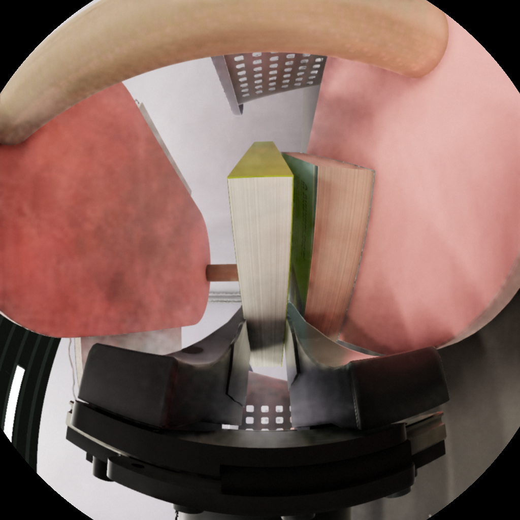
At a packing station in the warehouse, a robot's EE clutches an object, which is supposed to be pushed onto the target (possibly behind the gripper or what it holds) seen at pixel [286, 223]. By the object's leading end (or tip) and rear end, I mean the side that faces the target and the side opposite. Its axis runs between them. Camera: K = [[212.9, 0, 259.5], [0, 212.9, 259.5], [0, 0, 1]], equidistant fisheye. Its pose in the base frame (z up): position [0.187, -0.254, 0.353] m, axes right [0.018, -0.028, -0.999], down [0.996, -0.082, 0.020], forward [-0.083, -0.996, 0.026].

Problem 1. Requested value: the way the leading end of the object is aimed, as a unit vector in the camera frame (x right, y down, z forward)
[1.00, -0.02, -0.04]

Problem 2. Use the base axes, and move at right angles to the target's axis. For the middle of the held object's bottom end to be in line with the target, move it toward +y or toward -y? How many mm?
Can't tell exactly from this view: somewhere between 18.0 mm -y and 3.0 mm -y. I'd look again from closer, or from another side.

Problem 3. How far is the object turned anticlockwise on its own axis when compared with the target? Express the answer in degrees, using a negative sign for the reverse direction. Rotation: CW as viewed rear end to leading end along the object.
-5

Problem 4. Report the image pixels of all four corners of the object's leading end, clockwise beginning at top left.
[272, 141], [293, 175], [281, 366], [274, 234]

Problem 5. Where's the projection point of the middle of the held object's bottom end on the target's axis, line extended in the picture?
[277, 223]

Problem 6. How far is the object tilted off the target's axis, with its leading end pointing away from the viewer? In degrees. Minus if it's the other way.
-1

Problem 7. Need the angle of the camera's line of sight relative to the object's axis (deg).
87°

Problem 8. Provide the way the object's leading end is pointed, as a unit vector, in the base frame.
[0.00, 0.01, -1.00]

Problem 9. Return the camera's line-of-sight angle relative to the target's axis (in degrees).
84°

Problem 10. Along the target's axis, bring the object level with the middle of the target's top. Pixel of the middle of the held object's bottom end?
[287, 222]

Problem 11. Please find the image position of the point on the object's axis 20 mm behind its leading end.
[254, 223]

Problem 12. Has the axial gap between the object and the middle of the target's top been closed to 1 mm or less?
no

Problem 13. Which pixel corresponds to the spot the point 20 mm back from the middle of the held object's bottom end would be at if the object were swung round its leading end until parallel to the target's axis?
[254, 223]

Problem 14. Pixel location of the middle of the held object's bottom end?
[277, 222]

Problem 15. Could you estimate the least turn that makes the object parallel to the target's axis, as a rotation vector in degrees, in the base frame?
[-1, 0, 0]

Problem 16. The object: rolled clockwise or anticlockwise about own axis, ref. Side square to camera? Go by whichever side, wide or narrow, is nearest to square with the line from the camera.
clockwise

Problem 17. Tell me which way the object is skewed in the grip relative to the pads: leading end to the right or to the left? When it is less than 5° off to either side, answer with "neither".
right
